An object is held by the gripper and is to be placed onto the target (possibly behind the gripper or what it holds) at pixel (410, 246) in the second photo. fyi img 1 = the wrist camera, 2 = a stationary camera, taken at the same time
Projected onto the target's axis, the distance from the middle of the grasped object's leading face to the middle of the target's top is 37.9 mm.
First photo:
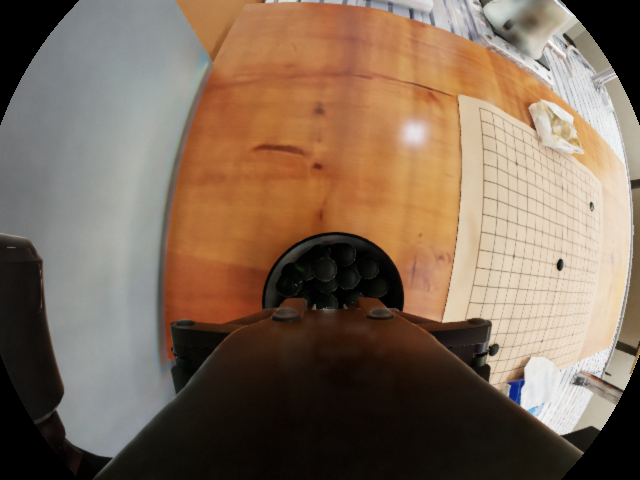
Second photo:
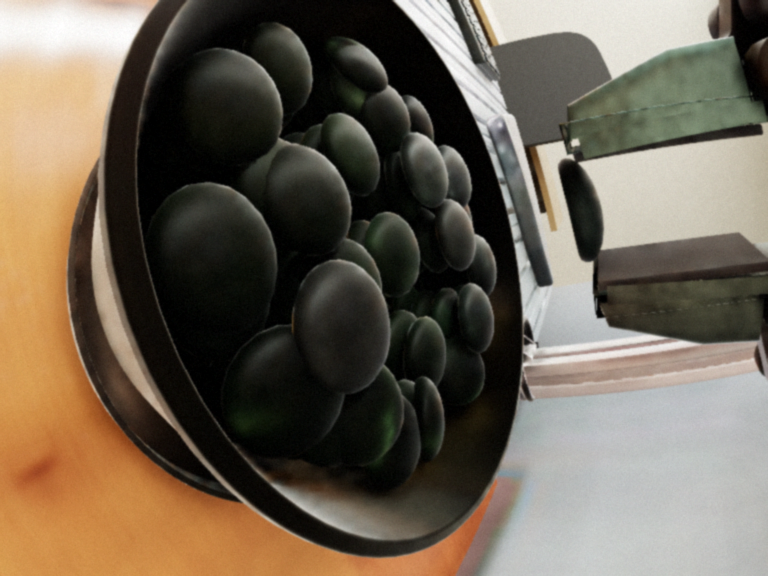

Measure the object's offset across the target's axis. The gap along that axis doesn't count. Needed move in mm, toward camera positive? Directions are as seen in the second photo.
-1.6 mm
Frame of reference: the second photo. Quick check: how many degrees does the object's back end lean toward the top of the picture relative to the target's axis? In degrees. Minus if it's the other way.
0.7
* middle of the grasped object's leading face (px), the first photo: (329, 319)
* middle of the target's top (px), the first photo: (327, 307)
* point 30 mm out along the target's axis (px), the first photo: (328, 318)
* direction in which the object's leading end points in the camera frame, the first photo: [-0.01, -0.02, 1.00]
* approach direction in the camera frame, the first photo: [0.00, -0.01, 1.00]
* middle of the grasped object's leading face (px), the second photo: (569, 211)
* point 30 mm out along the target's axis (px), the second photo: (533, 218)
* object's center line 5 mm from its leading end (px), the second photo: (592, 206)
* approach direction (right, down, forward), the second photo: [-0.83, 0.16, 0.54]
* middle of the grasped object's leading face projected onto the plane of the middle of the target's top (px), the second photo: (407, 248)
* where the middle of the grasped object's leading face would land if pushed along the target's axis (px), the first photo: (327, 305)
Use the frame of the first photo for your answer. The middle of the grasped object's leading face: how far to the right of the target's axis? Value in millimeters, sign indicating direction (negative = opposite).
0.2
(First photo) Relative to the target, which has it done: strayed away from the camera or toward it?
toward
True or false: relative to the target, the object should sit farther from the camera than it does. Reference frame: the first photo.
True
